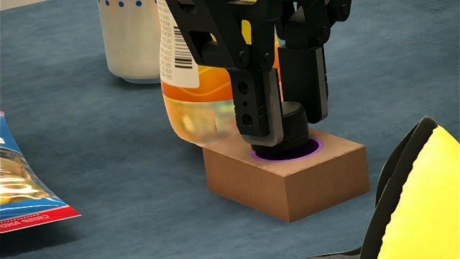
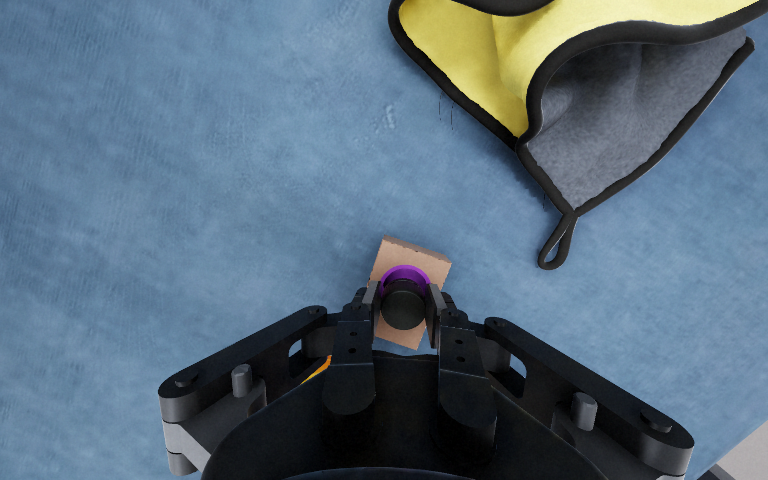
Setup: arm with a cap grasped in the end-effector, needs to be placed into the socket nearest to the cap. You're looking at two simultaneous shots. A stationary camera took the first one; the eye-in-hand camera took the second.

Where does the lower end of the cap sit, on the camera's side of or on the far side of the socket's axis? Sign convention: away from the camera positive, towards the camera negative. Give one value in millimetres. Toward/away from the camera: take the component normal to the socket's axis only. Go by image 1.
3.8

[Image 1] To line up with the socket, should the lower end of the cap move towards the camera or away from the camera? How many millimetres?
3.8 mm towards

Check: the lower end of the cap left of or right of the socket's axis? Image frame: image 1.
left

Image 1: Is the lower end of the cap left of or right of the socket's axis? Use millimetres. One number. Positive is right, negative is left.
-2.7

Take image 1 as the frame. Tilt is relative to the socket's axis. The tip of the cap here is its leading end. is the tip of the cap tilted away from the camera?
no

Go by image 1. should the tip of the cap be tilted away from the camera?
yes
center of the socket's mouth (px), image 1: (287, 148)
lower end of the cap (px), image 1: (280, 143)
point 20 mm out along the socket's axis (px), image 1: (282, 110)
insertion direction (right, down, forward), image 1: [0.13, 0.94, 0.32]
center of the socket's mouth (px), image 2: (405, 290)
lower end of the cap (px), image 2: (402, 297)
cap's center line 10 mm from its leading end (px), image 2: (403, 305)
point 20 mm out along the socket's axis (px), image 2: (406, 302)
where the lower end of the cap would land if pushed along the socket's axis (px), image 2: (402, 296)
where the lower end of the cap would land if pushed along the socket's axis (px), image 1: (281, 146)

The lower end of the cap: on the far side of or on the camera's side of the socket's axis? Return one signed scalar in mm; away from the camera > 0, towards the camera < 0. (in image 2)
4.3

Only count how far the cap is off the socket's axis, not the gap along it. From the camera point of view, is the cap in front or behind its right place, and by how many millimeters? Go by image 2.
Behind, 4.3 mm
